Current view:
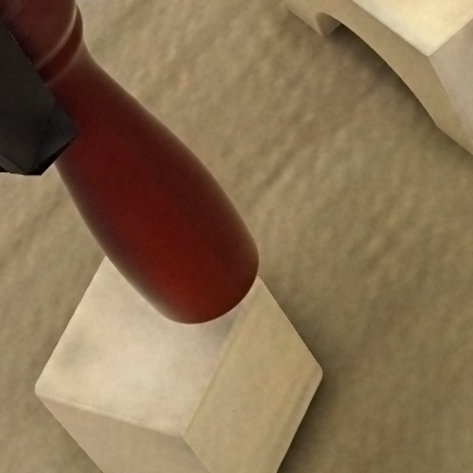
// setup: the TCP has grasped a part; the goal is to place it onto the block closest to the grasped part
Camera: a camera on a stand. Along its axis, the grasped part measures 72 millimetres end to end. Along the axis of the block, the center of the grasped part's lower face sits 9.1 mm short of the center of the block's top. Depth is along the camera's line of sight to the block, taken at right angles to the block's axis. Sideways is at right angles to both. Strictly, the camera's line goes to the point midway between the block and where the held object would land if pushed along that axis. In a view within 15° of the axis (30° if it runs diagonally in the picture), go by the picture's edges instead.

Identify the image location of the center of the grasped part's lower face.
[204, 274]
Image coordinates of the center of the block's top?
[142, 332]
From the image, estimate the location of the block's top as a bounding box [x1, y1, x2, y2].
[28, 240, 259, 434]
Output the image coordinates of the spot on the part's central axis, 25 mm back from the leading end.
[133, 181]
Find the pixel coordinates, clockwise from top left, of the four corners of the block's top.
[109, 240], [259, 272], [178, 434], [28, 390]
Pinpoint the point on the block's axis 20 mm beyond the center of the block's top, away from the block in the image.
[83, 263]
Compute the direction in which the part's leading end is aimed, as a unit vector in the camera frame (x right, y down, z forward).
[0.47, 0.54, 0.70]
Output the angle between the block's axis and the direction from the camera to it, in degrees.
41
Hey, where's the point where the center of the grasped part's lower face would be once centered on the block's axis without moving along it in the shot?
[116, 301]
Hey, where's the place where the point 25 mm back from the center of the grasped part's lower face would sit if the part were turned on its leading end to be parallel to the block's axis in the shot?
[131, 178]
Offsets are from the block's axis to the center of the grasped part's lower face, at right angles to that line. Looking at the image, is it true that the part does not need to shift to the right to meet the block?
Yes
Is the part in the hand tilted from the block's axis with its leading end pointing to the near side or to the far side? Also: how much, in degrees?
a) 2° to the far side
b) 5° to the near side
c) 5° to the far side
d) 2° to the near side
a
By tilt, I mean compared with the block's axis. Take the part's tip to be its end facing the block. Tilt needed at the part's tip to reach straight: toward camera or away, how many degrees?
Toward, 2°
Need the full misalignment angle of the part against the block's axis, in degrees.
2
